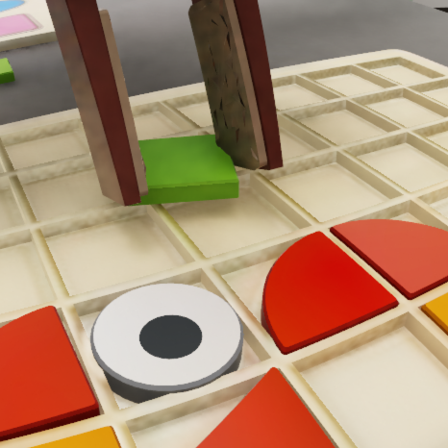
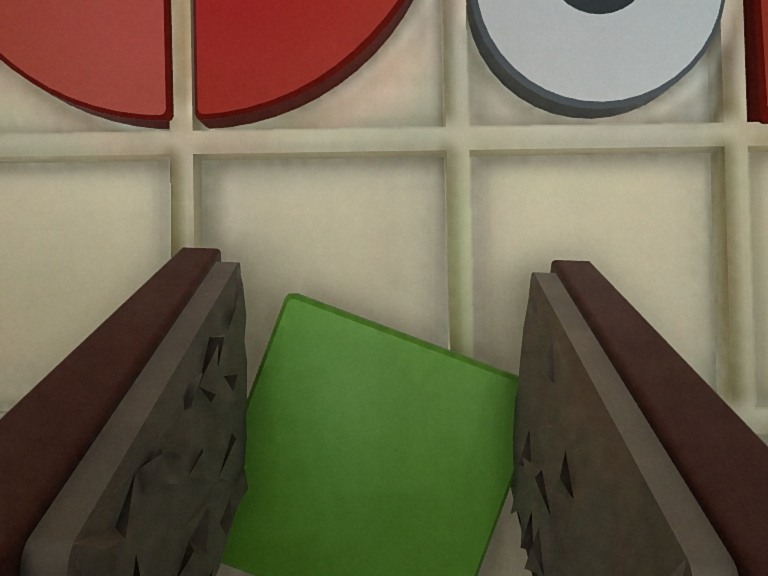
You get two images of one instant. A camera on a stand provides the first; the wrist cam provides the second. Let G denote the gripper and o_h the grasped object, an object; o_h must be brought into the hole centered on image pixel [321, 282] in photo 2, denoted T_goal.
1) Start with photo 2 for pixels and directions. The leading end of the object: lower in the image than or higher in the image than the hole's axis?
lower
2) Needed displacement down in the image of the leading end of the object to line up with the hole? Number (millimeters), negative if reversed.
-17.8
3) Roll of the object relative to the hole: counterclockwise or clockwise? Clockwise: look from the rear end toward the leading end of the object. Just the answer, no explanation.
clockwise
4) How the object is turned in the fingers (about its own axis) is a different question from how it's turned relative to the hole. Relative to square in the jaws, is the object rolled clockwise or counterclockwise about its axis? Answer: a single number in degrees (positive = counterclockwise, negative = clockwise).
-19
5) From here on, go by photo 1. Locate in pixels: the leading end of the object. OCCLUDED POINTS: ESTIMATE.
x=179, y=175
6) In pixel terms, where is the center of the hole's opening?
x=231, y=210
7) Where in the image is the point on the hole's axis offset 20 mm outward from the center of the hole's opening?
x=232, y=128
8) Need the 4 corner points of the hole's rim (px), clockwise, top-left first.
x=154, y=197, x=250, y=172, x=312, y=225, x=206, y=258
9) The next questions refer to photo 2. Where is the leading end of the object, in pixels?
x=369, y=460
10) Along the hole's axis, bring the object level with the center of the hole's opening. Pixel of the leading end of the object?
x=370, y=456
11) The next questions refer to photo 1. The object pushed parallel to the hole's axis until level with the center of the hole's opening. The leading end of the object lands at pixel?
x=179, y=181
